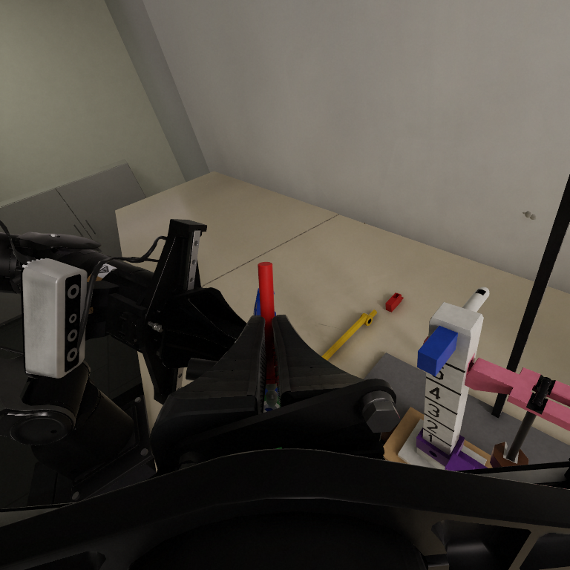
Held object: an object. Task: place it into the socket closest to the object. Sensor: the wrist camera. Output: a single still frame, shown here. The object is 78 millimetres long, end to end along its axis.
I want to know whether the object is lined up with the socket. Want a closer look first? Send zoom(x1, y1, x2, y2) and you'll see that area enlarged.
zoom(230, 330, 330, 430)
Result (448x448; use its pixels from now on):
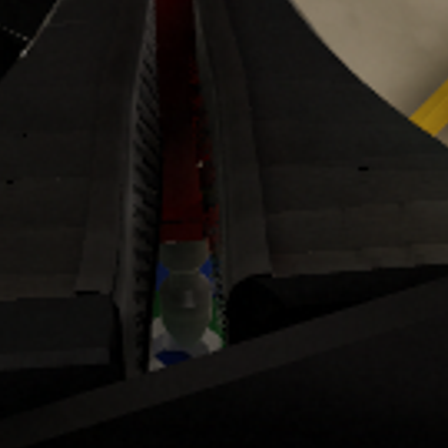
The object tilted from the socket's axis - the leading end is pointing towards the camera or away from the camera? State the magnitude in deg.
4° away
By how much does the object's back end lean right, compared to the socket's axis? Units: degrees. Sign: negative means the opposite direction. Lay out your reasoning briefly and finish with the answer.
Leading end at [187, 339]
30 mm back along its center line: [177, 123]
If it were straight, that would be at [242, 123]
The difference has a component of 62.8 px left
At about 9.09 px/mm, that's 62.8 / 9.09 = 6.9 mm
Its back end leans asin(6.9 / 30) = 13° that way, so its leading end points right
Final answer: -13
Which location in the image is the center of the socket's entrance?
[181, 351]
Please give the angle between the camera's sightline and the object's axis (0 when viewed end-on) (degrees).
46
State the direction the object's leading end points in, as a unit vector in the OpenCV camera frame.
[0.02, 0.93, 0.36]
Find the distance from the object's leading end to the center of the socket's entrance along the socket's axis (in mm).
1.9
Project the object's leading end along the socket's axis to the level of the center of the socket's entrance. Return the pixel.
[184, 352]
